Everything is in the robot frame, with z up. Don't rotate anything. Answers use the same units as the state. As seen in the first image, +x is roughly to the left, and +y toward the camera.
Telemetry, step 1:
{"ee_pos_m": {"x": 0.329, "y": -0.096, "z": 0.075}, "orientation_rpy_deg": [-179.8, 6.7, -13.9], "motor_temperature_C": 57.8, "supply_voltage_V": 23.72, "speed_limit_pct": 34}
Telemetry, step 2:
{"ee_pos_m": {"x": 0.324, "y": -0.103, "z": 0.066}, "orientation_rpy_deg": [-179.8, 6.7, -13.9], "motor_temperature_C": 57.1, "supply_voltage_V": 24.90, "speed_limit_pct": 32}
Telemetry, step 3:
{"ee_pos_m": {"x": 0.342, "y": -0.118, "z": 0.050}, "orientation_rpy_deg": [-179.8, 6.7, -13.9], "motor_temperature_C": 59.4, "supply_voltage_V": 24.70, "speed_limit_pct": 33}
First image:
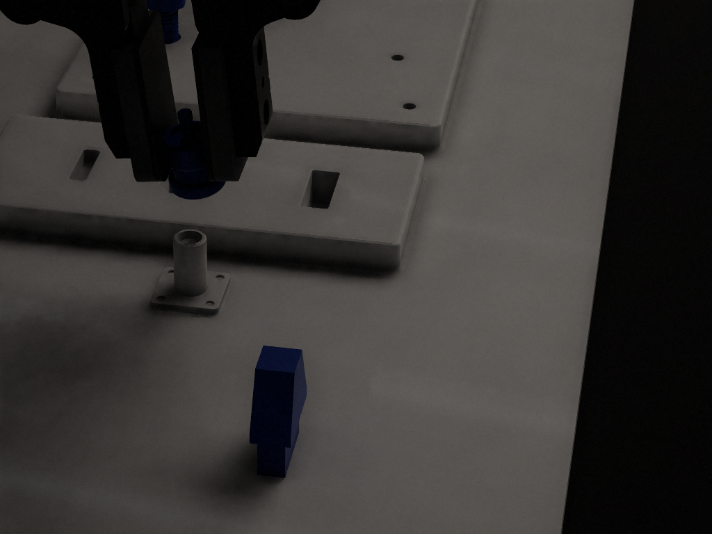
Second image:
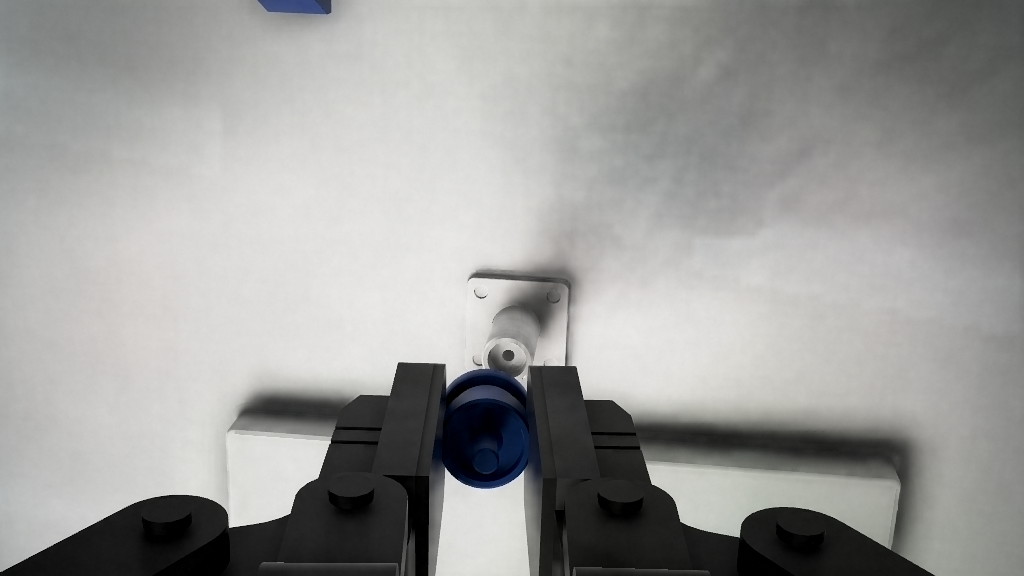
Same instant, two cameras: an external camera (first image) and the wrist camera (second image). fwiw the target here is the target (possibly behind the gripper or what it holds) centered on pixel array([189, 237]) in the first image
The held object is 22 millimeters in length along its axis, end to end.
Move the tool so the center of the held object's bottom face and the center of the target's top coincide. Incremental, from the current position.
{"x": 0.002, "y": 0.003, "z": -0.014}
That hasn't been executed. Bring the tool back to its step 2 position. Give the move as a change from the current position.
{"x": -0.018, "y": 0.015, "z": 0.016}
